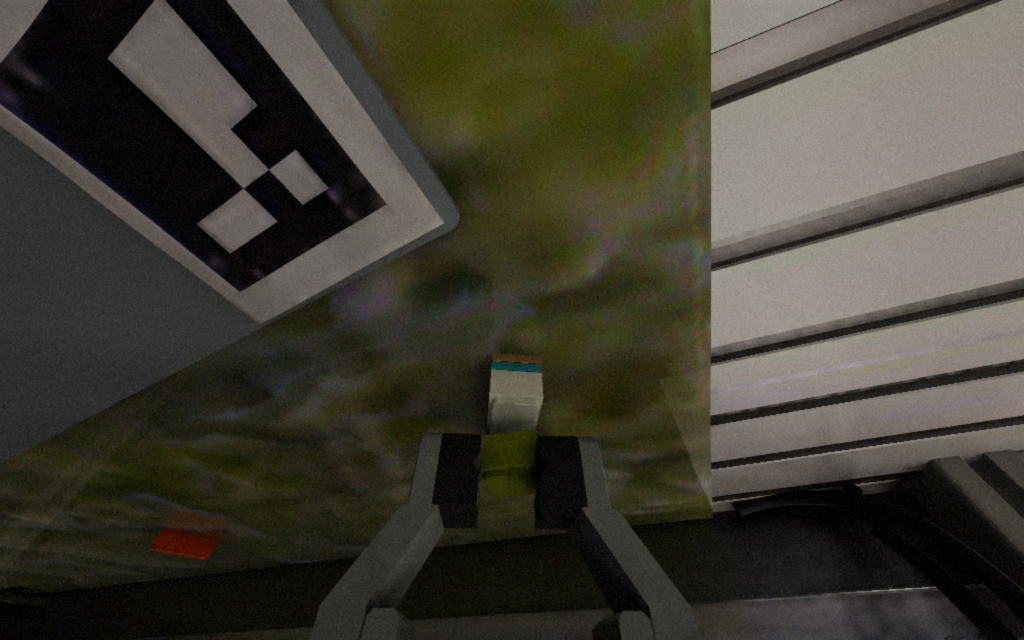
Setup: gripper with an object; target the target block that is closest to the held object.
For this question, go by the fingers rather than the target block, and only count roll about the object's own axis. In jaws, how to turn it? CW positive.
+17°

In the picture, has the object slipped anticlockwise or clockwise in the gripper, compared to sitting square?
anticlockwise

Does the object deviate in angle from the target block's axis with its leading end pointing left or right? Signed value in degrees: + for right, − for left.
0

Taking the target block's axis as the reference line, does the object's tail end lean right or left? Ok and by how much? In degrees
0°

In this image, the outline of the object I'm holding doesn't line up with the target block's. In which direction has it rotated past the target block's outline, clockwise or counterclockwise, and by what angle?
Counterclockwise, 20°.

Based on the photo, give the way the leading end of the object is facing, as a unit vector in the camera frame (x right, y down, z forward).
[0.00, -0.69, 0.73]

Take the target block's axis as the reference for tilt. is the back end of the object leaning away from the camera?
yes

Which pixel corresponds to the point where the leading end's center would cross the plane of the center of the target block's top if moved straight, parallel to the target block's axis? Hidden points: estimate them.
(513, 424)

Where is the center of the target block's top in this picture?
(512, 424)

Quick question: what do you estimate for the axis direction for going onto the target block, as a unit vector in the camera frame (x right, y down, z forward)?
[0.01, -0.66, 0.75]

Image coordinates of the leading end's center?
(512, 445)
